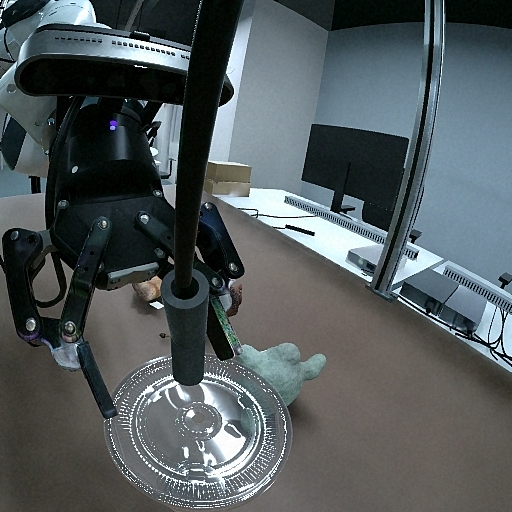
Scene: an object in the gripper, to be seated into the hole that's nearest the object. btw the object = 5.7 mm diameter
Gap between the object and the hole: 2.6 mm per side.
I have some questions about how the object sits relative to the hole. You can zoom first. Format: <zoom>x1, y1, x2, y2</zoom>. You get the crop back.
<zoom>110, 220, 260, 370</zoom>
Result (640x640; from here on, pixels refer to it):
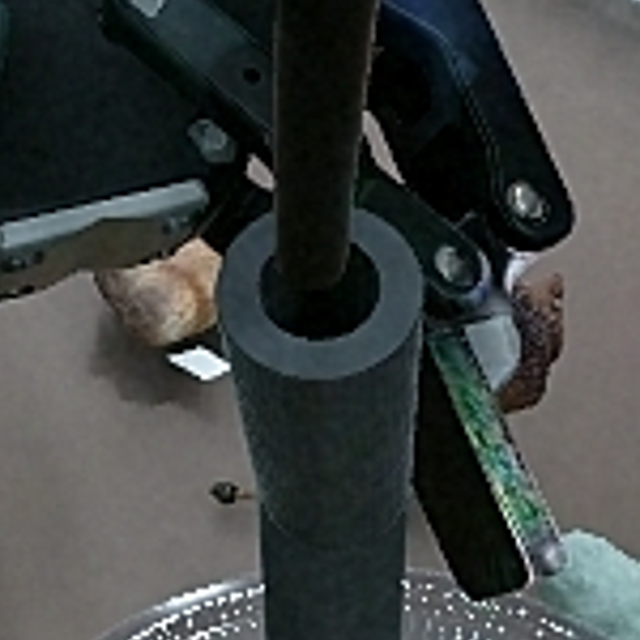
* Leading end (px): (311, 258)
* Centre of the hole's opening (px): (319, 285)
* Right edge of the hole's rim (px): (380, 282)
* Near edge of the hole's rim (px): (322, 340)
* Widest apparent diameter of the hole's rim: 124 px
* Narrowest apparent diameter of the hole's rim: 105 px
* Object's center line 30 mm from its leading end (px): (325, 20)
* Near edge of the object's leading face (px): (312, 291)
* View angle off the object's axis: 27°
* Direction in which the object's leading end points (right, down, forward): [-0.26, 0.53, 0.81]
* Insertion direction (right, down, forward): [-0.19, 0.62, 0.76]
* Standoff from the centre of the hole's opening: 9 mm
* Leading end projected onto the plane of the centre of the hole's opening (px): (315, 318)
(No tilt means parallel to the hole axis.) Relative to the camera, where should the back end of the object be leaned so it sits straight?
Away from the camera
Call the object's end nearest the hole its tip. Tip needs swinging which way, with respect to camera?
Toward the camera.
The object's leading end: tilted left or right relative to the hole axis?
Left
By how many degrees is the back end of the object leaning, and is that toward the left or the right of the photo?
3°, toward the right.
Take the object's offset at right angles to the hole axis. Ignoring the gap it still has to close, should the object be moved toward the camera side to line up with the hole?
No
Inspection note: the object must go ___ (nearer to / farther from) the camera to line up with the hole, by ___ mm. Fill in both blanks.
Farther from, 3 mm
